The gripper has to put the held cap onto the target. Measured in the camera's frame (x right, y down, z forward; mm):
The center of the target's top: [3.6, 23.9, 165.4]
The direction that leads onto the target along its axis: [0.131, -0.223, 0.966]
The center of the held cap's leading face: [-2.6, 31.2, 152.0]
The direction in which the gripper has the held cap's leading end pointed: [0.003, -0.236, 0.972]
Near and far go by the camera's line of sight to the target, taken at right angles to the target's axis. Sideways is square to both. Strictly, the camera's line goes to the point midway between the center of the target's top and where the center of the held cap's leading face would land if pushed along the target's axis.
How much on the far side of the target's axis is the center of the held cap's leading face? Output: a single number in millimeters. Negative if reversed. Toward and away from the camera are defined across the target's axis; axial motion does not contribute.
5.1
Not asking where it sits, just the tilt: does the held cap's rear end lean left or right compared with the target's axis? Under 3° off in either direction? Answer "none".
right
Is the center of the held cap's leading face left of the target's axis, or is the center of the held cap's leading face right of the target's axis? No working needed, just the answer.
left
